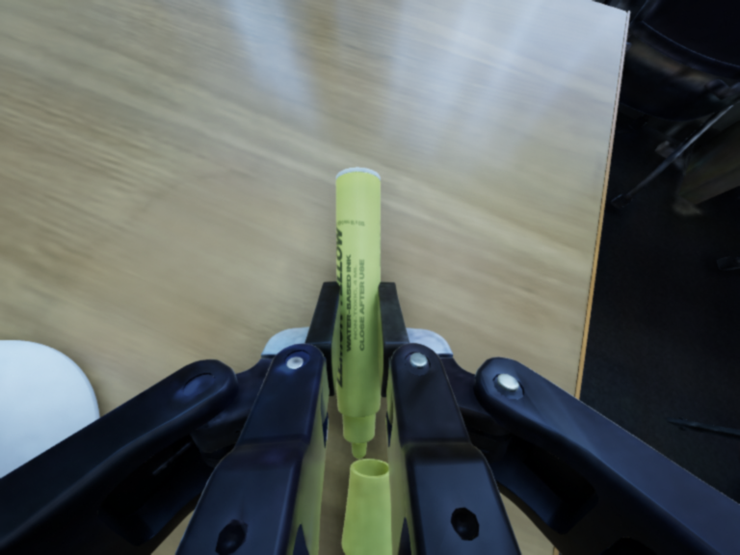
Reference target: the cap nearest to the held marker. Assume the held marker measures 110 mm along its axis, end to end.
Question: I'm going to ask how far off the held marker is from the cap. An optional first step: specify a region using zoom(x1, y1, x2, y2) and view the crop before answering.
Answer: zoom(300, 360, 420, 480)
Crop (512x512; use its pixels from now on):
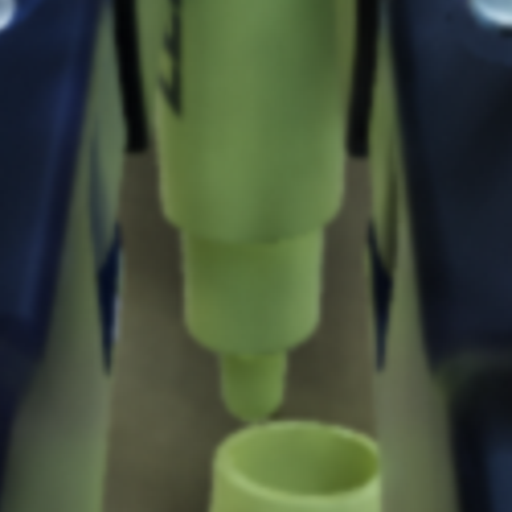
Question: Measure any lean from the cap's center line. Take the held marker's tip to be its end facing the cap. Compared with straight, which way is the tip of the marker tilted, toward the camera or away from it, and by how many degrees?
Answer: Away from the camera, 13°
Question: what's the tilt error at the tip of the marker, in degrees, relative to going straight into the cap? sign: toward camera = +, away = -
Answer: -13°
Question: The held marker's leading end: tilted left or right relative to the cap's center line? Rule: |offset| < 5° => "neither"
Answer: neither
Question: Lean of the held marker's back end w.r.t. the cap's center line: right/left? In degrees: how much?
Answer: left, 3°
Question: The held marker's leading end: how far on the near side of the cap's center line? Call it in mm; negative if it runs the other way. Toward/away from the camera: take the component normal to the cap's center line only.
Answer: 0.1
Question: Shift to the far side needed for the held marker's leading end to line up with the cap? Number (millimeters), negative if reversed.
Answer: 0.1
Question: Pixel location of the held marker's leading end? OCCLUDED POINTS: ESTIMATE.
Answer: (253, 423)
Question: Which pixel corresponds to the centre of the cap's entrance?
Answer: (304, 458)
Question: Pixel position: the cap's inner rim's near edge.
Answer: (305, 495)
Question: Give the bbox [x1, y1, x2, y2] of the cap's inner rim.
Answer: [231, 427, 379, 495]
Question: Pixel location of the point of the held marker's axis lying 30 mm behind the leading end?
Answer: (252, 76)
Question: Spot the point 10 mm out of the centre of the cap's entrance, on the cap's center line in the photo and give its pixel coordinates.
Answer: (310, 329)
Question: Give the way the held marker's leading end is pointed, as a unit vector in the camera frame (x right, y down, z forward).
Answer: [0.01, 1.00, -0.07]
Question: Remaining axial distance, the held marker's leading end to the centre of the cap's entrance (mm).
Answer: 2.5 mm
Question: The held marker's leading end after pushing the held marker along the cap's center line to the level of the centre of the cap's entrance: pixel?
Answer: (251, 456)
